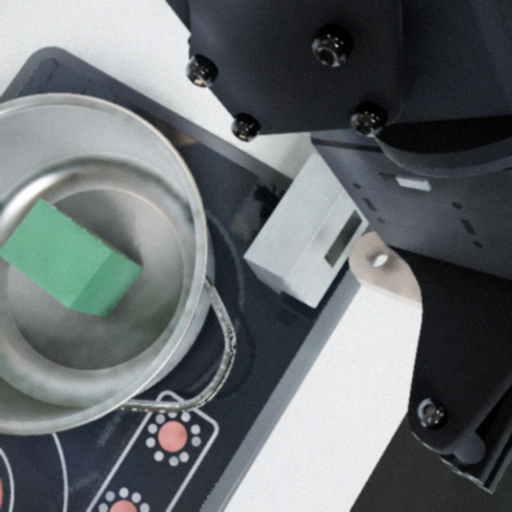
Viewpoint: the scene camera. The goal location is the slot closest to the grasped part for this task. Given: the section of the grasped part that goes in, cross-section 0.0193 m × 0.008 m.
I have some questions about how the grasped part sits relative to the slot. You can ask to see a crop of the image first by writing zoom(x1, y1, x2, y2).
zoom(290, 160, 440, 310)
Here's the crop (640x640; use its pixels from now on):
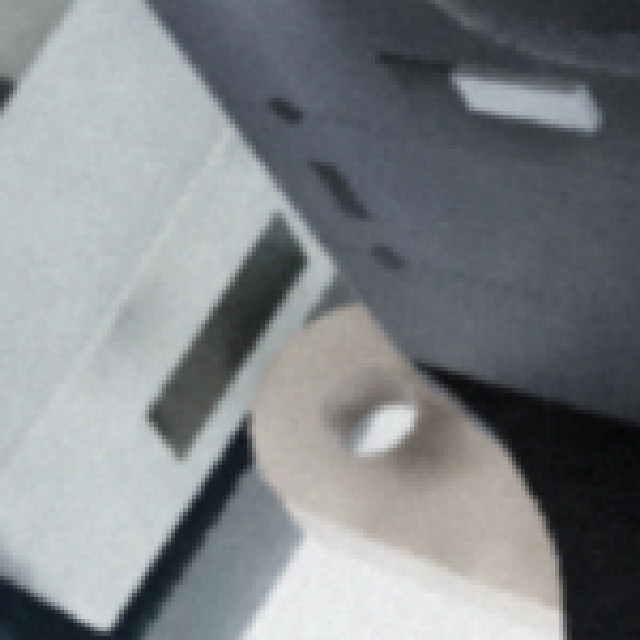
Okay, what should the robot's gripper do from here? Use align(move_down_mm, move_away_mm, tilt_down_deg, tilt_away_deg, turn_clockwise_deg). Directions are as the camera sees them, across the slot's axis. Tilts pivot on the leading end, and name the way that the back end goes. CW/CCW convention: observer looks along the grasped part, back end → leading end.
align(-1.9, -1.0, 0, -1, 0)
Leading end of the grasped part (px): (280, 385)
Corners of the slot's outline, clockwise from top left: (278, 207), (309, 260), (181, 462), (144, 416)
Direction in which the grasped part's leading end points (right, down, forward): [-0.73, -0.37, 0.57]
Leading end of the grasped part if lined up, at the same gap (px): (284, 361)
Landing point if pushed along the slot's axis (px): (224, 360)
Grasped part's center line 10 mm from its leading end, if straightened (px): (384, 431)
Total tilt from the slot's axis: 1.0°
